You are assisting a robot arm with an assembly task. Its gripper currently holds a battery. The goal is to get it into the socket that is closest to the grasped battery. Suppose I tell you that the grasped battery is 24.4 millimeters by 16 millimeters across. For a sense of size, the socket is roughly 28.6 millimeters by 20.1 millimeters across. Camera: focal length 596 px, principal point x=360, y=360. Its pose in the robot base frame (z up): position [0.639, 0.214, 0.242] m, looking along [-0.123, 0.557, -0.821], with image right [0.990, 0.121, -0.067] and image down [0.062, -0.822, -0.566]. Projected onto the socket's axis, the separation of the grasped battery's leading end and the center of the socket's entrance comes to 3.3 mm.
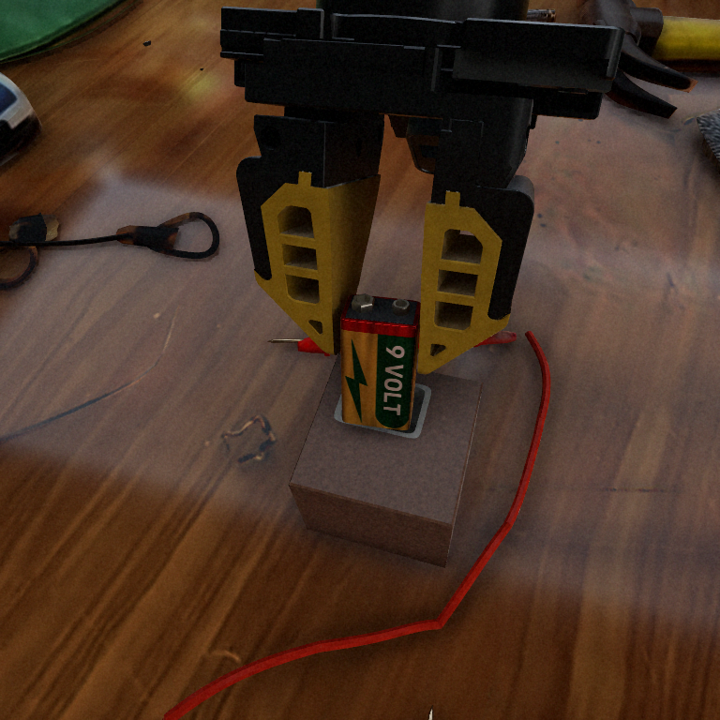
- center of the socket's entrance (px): x=383, y=403
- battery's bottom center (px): x=378, y=412
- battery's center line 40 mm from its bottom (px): x=381, y=323
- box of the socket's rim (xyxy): [338, 373, 426, 435]
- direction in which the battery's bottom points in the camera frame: [-0.01, 0.78, 0.63]
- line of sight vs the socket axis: 30 degrees
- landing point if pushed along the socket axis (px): x=378, y=417
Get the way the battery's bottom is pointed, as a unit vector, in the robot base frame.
[-0.04, -0.29, -0.96]
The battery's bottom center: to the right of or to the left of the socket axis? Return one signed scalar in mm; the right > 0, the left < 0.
-2
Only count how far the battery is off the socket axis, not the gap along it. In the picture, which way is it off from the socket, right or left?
left
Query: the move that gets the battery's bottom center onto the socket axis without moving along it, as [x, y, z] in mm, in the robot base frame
[1.1, 6.1, 0.0]
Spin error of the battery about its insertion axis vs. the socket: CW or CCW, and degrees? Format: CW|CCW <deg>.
CCW 7
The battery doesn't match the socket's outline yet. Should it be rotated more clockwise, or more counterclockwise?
It should be rotated more clockwise.
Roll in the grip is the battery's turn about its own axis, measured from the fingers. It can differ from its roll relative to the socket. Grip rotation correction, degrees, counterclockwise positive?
-7°
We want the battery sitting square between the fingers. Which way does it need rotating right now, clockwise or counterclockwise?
It needs rotating clockwise, by 7°.
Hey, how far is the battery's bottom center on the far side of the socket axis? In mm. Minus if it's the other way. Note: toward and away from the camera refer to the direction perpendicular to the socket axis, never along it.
-6
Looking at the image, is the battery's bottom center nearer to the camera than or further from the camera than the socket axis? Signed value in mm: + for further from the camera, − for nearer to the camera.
-6
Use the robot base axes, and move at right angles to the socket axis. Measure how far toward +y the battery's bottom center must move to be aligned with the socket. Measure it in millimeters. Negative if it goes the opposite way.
+6
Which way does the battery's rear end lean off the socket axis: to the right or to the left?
right
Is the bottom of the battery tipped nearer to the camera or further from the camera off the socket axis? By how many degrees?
nearer, 16 degrees
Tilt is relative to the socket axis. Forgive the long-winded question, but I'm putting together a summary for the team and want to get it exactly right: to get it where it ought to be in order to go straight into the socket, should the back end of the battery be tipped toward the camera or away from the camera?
Toward
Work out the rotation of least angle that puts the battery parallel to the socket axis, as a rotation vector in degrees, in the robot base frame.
[17, -2, 0]
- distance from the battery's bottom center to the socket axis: 6 mm
